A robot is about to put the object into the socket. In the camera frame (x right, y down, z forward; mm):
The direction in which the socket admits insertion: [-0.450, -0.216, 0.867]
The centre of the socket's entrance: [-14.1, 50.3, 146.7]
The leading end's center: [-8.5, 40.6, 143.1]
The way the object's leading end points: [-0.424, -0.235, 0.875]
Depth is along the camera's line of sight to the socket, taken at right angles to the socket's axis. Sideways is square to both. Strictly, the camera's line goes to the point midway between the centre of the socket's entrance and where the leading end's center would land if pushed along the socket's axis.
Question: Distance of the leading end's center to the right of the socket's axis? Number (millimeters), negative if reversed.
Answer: 9.1

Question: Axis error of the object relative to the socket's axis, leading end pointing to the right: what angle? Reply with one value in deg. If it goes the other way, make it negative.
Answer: 2

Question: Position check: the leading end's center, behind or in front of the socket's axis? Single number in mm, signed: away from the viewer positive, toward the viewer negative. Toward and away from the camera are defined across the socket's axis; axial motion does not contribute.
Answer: -6.4

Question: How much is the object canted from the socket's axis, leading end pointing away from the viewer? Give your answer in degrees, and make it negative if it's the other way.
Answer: 0
